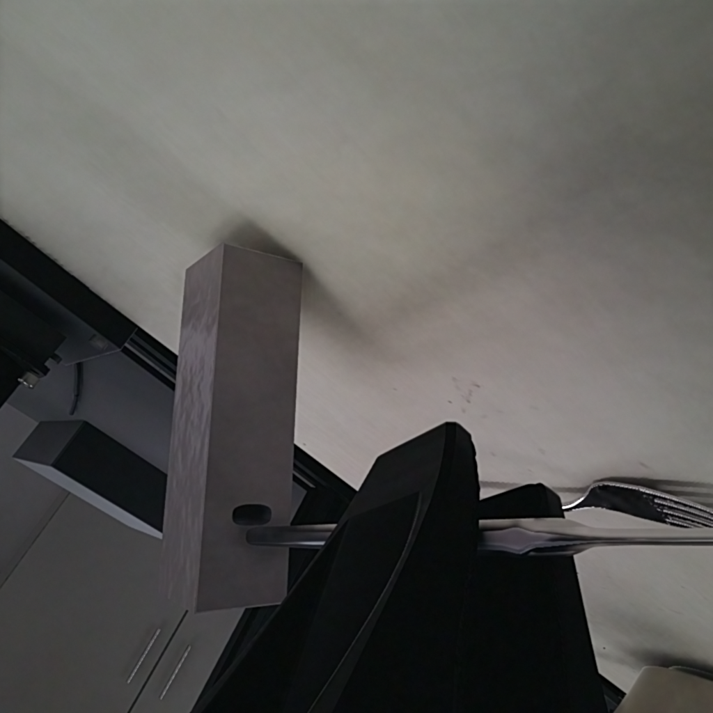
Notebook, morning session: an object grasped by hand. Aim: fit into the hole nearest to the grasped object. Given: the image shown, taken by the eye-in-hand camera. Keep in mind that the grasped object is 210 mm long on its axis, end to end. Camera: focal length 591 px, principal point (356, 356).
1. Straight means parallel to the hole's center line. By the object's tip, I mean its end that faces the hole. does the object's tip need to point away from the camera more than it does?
no
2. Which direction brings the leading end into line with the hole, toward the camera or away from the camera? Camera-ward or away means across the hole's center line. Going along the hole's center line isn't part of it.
toward
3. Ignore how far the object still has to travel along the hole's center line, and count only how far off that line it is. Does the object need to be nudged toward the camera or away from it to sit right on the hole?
Toward it
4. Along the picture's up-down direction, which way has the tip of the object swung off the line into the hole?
Downward
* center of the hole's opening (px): (252, 514)
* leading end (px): (260, 536)
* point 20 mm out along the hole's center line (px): (285, 520)
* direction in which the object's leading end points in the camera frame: [-0.47, 0.26, 0.84]
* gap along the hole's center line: 4 mm
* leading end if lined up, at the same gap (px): (258, 515)
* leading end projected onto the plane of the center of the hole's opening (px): (253, 534)
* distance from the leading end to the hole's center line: 6 mm
